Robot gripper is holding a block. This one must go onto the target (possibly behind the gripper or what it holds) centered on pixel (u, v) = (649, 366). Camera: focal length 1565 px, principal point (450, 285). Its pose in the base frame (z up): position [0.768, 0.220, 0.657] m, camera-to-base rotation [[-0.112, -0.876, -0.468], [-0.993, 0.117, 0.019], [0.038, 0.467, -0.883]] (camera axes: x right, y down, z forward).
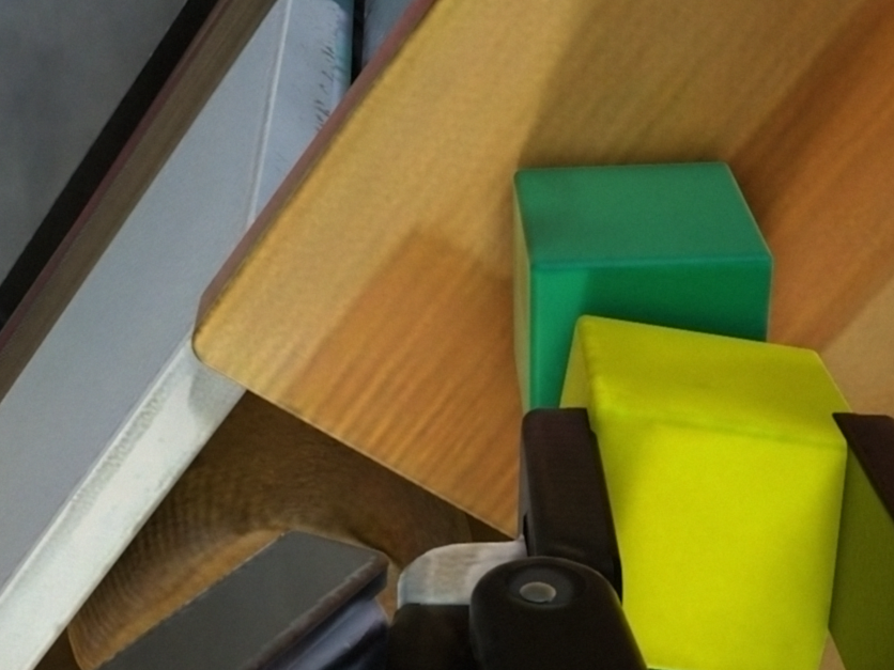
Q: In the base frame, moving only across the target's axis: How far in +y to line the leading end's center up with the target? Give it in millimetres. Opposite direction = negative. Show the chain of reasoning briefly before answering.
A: Move right ≈ -0.2 mm, along [0.19, -0.98, 0.00]
Move away from the camera ≈ -7.5 mm, along [-0.98, -0.19, 0.00]
y: -0.2 × -0.98 + -7.5 × -0.19 = 1.6 mm
Answer: 1.6
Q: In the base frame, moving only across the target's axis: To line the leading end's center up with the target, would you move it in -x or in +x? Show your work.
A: Move right ≈ -0.2 mm, along [0.19, -0.98, 0.00]
Move away from the camera ≈ -7.5 mm, along [-0.98, -0.19, 0.00]
x: -0.2 × 0.19 + -7.5 × -0.98 = 7.3 mm
Answer: +x
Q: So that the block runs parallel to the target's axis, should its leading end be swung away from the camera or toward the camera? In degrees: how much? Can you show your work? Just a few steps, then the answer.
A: Leading end at (673, 441)
20 mm back along its center line: (696, 515)
If it were straight, that would be at (703, 541)
The difference has a component of 25.3 px toward the camera
At about 7.27 px/mm, that's 25.3 / 7.27 = 3.5 mm
Its tail end leans asin(3.5 / 20) = 10° that way, so its leading end points away from the camera
Answer: toward, 10°
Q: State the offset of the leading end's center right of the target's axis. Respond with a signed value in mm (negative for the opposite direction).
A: 0.2
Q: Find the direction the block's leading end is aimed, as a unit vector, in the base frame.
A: [-0.17, -0.03, -0.98]
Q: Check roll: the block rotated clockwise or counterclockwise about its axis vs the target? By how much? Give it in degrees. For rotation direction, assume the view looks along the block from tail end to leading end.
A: clockwise, 11°
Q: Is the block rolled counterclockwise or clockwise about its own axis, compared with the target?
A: clockwise
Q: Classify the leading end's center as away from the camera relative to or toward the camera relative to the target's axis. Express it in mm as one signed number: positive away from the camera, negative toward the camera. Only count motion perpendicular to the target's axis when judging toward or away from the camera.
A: 7.5
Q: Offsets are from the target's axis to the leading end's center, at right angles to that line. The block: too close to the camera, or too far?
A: Too far
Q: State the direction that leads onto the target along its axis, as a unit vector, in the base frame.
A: [0.00, 0.00, -1.00]
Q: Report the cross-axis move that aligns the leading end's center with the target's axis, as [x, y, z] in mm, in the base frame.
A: [7.3, 1.7, 0.0]
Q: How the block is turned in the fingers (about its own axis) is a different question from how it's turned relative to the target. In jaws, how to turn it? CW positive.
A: -8°
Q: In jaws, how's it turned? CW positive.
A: +8°
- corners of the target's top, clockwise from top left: (532, 266), (775, 257), (758, 459), (531, 468)
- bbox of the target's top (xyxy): [531, 257, 775, 468]
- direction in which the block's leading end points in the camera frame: [0.01, -0.31, 0.95]
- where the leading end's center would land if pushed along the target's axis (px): (665, 414)
